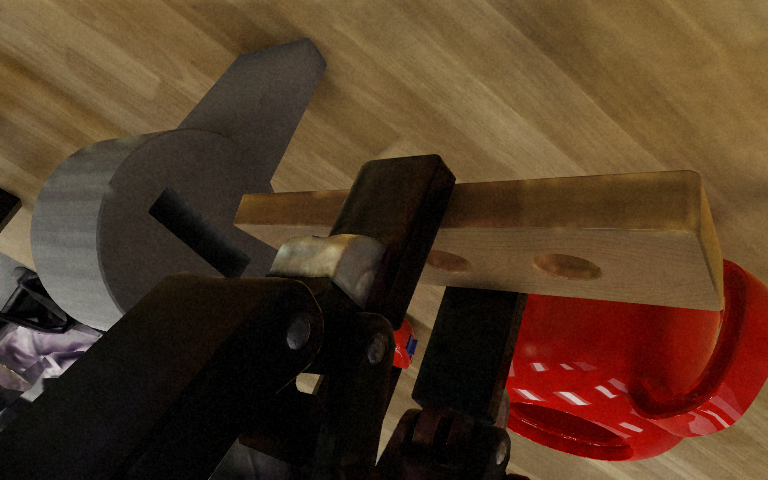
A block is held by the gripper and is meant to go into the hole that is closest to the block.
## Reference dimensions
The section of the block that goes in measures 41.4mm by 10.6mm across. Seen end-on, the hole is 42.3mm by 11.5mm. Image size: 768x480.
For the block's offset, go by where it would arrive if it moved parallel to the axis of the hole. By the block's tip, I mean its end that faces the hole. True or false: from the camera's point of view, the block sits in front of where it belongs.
False
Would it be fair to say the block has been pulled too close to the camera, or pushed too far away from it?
pushed
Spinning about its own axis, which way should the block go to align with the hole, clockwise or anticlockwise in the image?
It should go clockwise.
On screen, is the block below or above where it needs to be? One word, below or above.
above
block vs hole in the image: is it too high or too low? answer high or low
high
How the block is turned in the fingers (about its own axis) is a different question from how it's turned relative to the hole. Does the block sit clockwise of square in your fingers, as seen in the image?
No
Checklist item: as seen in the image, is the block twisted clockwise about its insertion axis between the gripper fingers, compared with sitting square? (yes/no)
No
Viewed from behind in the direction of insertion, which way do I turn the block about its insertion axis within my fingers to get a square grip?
Clockwise
